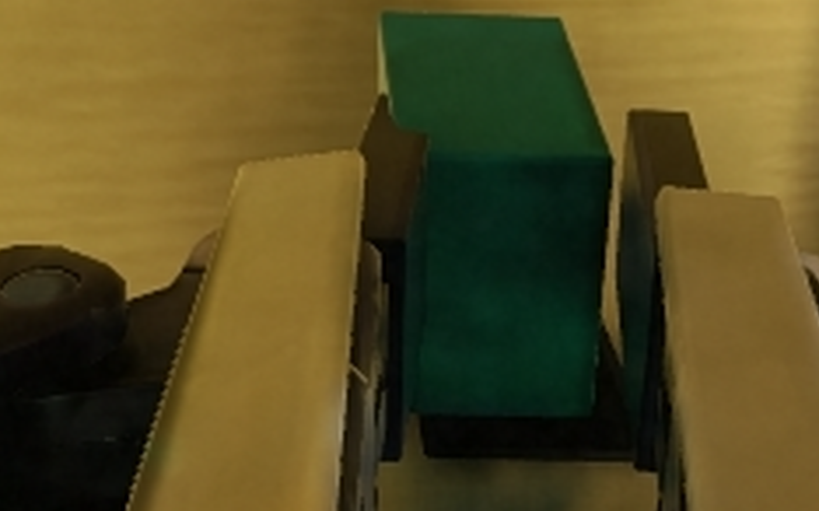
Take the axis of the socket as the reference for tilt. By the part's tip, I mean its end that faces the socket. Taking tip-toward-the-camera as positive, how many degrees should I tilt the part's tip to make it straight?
9.7 degrees
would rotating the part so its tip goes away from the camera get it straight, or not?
no
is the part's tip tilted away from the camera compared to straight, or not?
yes
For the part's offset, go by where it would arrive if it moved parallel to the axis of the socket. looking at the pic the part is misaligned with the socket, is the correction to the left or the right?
to the right
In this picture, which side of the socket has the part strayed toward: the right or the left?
It has strayed toward the left.
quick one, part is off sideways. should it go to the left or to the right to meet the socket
to the right
